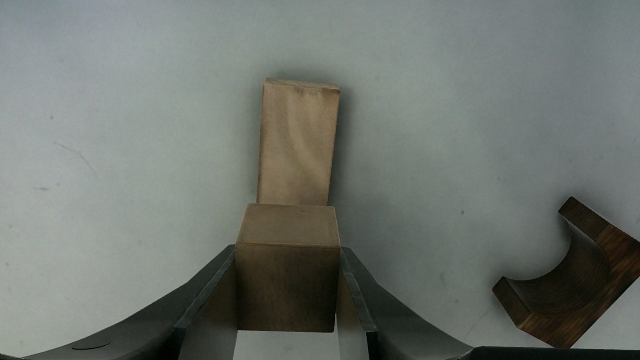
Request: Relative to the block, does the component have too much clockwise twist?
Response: No.
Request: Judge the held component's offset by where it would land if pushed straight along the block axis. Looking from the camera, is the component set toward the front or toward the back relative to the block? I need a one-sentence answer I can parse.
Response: It is set toward the back.
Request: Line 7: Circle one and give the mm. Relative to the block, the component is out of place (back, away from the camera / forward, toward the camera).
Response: Back, away from the camera, 5.1 mm
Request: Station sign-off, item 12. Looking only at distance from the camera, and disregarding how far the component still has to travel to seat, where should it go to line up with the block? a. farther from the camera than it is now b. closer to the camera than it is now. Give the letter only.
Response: b
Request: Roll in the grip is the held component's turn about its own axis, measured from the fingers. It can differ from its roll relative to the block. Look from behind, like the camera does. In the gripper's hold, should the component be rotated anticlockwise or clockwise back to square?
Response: It should be rotated anticlockwise by 2 degrees.
